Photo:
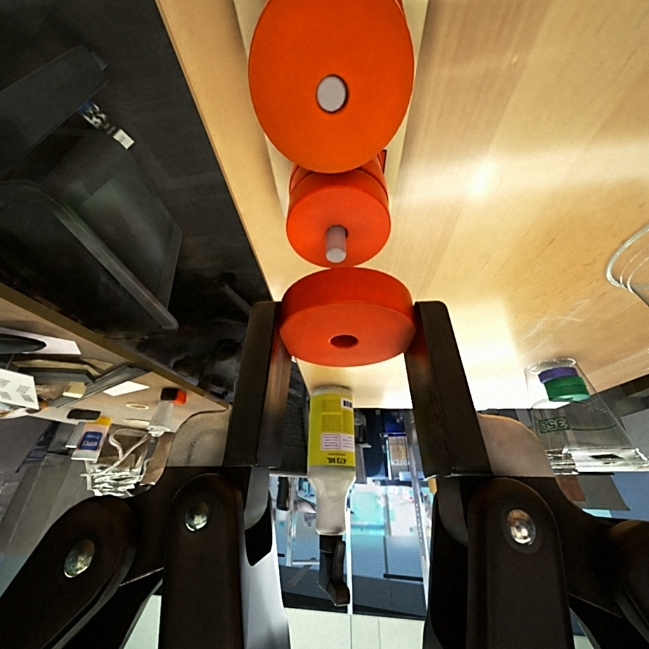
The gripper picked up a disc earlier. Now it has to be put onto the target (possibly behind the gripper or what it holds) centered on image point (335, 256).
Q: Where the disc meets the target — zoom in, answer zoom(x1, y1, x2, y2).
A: zoom(270, 180, 460, 370)
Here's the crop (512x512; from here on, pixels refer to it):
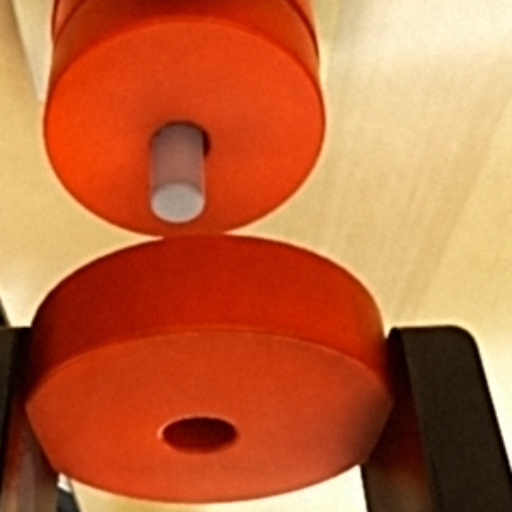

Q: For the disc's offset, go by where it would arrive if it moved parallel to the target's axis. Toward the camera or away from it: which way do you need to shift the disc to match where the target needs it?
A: Away

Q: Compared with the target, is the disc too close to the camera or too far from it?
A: Too close

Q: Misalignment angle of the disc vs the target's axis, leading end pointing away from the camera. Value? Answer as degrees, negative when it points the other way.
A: 1

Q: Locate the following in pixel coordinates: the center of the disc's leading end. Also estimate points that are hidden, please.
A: [203, 350]

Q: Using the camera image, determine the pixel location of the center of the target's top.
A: [177, 205]

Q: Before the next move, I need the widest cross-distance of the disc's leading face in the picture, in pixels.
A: 354 px

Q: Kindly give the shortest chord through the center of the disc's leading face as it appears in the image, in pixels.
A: 200 px

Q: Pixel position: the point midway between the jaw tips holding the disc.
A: [203, 367]

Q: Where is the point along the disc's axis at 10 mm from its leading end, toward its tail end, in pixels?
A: [206, 433]

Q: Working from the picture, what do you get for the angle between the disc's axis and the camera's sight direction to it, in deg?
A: 56 degrees

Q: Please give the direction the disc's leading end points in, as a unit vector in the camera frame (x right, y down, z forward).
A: [0.01, -0.86, 0.51]

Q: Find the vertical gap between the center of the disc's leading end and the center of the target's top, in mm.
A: 23.3 mm

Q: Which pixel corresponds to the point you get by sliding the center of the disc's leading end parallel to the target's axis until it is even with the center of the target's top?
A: [198, 190]
